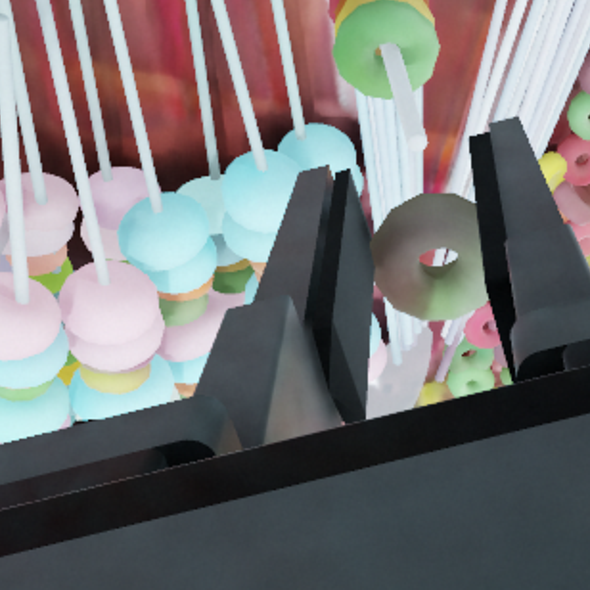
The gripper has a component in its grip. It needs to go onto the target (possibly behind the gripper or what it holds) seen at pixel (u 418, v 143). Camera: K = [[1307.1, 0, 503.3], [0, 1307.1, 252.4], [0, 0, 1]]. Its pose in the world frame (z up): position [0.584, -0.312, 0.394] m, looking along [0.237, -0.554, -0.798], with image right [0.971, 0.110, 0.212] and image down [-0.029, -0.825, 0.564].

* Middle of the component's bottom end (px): (436, 241)
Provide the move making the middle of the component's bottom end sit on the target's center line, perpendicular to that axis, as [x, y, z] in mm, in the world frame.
[2.2, -1.2, 0.0]
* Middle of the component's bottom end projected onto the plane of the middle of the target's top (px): (404, 137)
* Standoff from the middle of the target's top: 28.5 mm
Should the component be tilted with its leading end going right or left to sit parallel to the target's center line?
Left
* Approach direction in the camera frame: [-0.21, -0.56, 0.80]
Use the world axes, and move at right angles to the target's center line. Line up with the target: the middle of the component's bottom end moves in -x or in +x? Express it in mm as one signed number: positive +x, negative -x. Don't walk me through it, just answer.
2.2
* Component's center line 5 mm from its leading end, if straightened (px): (442, 262)
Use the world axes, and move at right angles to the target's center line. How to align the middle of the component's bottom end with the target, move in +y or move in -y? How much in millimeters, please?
1.2 mm -y
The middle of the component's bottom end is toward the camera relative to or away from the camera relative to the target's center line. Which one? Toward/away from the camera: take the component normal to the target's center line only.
Toward
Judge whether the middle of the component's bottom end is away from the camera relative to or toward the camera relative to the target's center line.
Toward
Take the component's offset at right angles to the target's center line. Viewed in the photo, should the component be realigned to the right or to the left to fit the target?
Right
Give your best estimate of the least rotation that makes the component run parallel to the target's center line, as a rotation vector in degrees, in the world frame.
[1, 6, 0]
